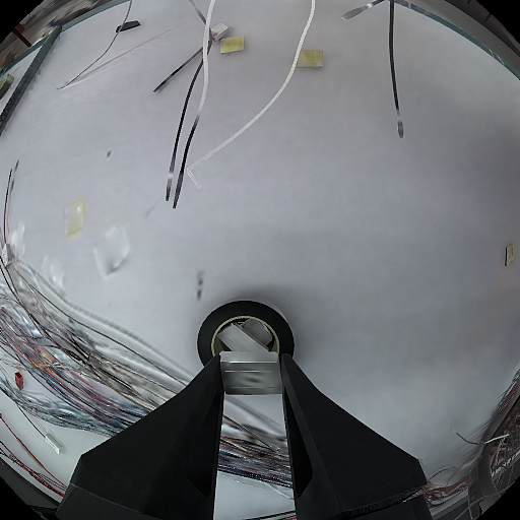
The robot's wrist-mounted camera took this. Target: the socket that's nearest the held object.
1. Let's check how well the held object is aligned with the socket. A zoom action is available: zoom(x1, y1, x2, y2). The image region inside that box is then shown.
zoom(170, 280, 330, 440)
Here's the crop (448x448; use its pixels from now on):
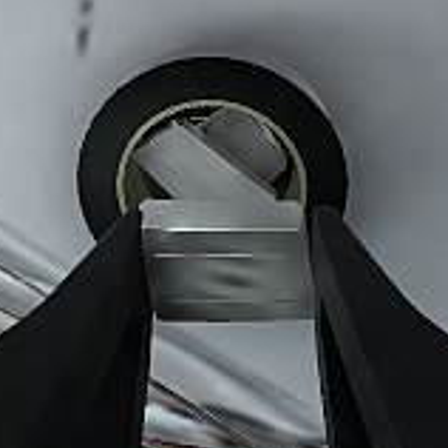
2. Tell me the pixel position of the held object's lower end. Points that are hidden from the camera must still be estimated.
(232, 246)
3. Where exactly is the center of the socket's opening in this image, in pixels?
(211, 192)
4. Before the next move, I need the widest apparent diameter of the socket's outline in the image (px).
178
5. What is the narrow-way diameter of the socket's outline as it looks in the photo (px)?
163
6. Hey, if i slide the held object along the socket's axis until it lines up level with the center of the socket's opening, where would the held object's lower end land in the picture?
(235, 191)
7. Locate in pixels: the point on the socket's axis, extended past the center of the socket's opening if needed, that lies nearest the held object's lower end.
(202, 246)
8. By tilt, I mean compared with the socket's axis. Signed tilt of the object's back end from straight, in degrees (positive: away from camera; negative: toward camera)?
+13°
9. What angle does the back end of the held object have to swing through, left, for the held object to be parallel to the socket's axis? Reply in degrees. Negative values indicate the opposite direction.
1
